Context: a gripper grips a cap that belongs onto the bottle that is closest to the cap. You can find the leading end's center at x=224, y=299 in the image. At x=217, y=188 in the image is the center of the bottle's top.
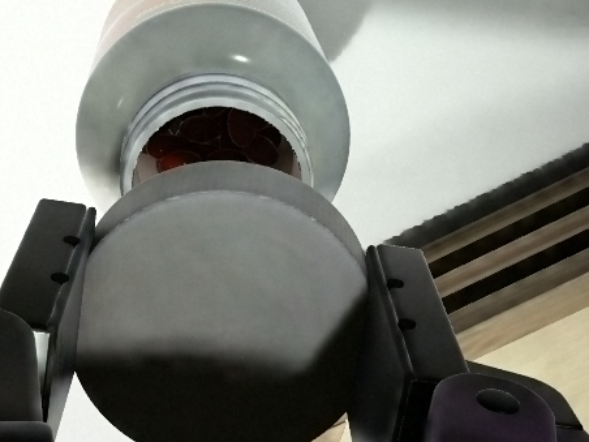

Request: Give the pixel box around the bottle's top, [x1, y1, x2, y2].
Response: [123, 97, 310, 273]
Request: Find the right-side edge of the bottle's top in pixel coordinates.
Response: x=312, y=181
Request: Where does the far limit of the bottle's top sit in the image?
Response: x=224, y=274
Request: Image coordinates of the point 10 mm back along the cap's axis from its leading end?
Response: x=222, y=334
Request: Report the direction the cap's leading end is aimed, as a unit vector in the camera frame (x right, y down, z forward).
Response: [-0.02, -0.40, 0.92]
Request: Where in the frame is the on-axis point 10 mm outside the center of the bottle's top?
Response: x=219, y=208
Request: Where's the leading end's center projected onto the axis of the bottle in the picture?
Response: x=229, y=335
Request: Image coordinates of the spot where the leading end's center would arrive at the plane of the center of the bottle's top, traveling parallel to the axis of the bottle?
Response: x=213, y=160
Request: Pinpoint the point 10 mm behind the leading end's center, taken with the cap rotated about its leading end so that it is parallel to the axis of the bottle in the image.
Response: x=227, y=334
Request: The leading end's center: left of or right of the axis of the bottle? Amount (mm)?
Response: 0.4 mm left
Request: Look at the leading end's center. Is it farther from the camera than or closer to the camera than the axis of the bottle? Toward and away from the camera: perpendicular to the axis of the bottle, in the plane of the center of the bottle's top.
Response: closer
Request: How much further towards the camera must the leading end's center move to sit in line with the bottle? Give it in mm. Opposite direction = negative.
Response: -5.5
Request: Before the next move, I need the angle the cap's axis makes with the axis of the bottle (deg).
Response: 3.3
